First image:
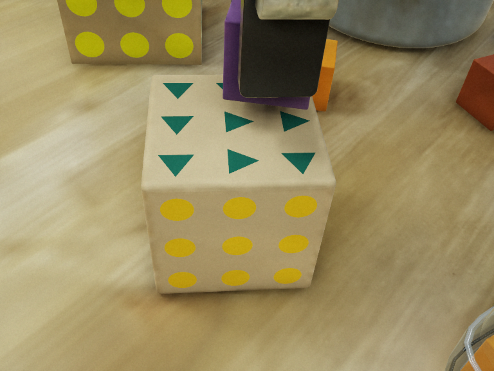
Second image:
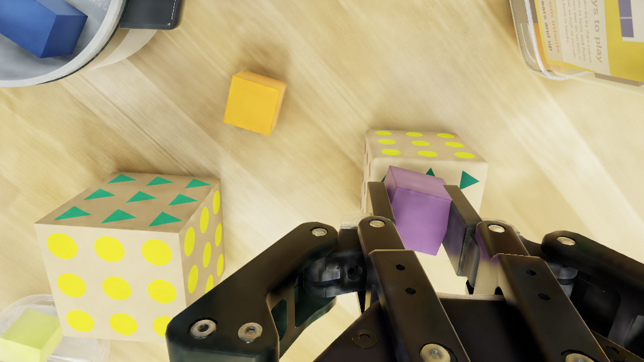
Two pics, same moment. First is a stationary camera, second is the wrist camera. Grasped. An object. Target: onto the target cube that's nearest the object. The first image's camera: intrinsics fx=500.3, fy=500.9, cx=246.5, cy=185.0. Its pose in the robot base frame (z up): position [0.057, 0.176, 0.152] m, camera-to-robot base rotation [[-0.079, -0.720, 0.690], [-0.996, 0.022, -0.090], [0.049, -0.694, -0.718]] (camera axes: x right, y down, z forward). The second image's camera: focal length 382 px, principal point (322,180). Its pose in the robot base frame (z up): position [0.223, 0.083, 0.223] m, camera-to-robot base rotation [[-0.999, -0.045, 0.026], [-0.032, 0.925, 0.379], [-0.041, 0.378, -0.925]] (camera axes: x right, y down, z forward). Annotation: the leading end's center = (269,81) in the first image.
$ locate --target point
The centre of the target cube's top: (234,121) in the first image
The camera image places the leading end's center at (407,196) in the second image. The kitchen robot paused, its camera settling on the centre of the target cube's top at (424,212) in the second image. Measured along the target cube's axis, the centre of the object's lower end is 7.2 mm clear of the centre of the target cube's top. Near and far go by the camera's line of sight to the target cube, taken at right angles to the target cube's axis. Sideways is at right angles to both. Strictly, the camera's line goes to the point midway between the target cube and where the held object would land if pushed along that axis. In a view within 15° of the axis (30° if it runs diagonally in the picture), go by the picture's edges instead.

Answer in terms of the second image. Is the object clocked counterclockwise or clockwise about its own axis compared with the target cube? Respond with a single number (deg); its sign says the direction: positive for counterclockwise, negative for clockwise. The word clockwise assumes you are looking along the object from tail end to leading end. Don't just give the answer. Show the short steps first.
Across its leading end, its midline runs from (380,190) to (433,203)
Matched to the target cube, that would run from (379,195) to (435,198)
So it's rolled about 12° clockwise
=> -12

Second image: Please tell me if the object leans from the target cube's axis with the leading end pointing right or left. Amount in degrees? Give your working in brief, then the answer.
Leading end at (407,196)
20 mm back along its center line: (414,216)
If it were straight, that would be at (415,217)
The difference has a component of 0.3 px left
At about 2.48 px/mm, that's 0.3 / 2.48 = 0.1 mm
Its tail end leans asin(0.1 / 20) = 0° that way
=> 0 deg

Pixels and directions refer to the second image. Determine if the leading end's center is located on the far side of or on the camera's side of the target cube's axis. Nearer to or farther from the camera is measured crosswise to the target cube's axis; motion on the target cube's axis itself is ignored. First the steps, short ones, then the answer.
The second image: leading end at (407,196), target cube at (424,212)
The first image: leading end at (269,81), target cube at (234,121)
Let g be the gap along the axis, d the offset away from the second image's camera, and s the offset to the right in the second image
s ≈ -4.3 mm
In the second image it looks -9.5 mm out along the axis: 0.49 g + 0.87 d + 0.02 s = -9.5
In the first image it looks 12.9 mm out along the axis: 0.78 g - 0.33 d - 0.53 s = 12.9
Solving: g = 7.3 mm, d = -14.9 mm
=> camera's side
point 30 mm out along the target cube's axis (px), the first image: (238,32)
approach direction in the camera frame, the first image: [-0.05, 0.69, 0.72]
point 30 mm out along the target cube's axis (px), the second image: (439,245)
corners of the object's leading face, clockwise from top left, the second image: (389,164), (443,178), (424,227), (372,214)
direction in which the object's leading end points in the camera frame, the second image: [0.05, -0.37, 0.93]
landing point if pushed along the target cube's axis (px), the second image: (404,190)
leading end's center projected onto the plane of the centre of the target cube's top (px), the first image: (267,100)
